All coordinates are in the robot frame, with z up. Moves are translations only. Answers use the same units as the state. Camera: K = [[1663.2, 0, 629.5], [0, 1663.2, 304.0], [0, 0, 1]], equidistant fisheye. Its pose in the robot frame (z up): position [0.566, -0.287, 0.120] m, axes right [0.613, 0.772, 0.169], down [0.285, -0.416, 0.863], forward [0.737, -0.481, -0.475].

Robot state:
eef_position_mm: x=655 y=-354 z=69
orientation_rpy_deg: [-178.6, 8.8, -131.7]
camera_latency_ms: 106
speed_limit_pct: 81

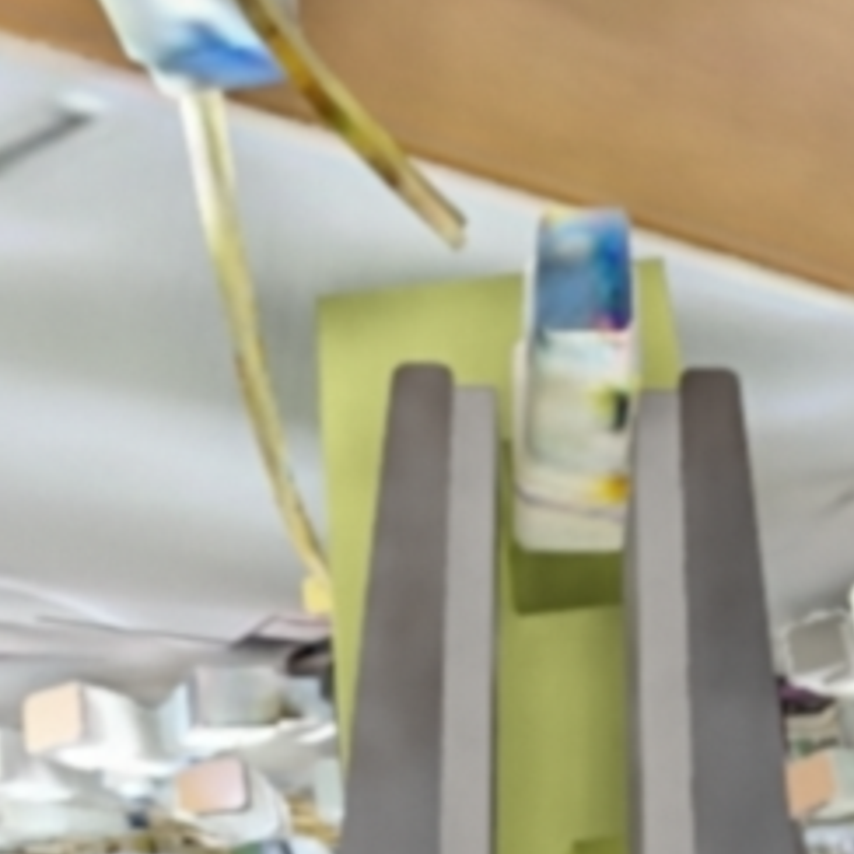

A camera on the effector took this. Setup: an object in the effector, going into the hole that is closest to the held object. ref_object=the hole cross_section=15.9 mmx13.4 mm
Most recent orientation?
[-178.6, 8.8, -131.7]
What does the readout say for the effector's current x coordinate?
655 mm
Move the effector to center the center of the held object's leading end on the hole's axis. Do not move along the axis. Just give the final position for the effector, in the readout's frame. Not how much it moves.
x=655 y=-354 z=69
